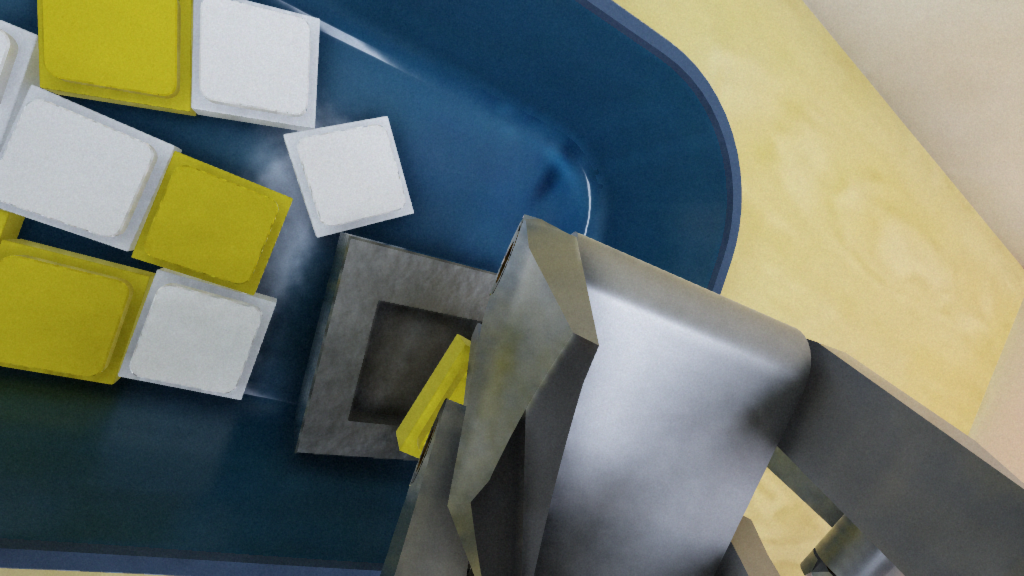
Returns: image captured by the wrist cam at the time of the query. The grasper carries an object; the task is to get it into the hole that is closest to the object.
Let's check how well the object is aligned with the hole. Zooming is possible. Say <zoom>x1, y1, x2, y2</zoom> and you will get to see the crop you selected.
<zoom>280, 210, 590, 520</zoom>
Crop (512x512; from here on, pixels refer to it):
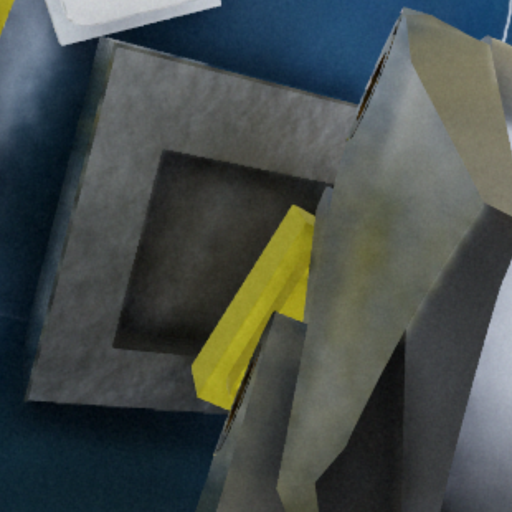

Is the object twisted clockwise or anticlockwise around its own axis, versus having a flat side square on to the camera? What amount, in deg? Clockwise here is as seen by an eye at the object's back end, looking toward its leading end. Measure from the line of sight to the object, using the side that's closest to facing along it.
31° anticlockwise

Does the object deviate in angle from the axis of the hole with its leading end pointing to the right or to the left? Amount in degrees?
5° right

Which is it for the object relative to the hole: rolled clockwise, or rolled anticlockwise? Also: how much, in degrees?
16° clockwise

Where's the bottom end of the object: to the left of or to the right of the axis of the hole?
Right

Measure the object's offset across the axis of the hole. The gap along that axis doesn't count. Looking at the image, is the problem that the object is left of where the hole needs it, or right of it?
It's right of it.

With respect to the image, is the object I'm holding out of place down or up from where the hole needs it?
down

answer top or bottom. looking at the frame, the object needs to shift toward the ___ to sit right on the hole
top

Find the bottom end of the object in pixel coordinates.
[320, 323]

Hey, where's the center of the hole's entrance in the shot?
[236, 264]

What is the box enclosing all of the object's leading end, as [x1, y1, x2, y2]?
[190, 203, 439, 432]

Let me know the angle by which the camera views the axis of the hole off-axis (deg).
22

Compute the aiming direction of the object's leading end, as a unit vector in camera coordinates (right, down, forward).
[-0.32, -0.22, 0.92]

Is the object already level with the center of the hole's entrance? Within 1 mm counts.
No

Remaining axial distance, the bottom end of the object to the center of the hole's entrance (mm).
20 mm

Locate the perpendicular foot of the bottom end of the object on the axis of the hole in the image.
[265, 300]

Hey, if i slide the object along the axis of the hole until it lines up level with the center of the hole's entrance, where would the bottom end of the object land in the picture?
[285, 285]
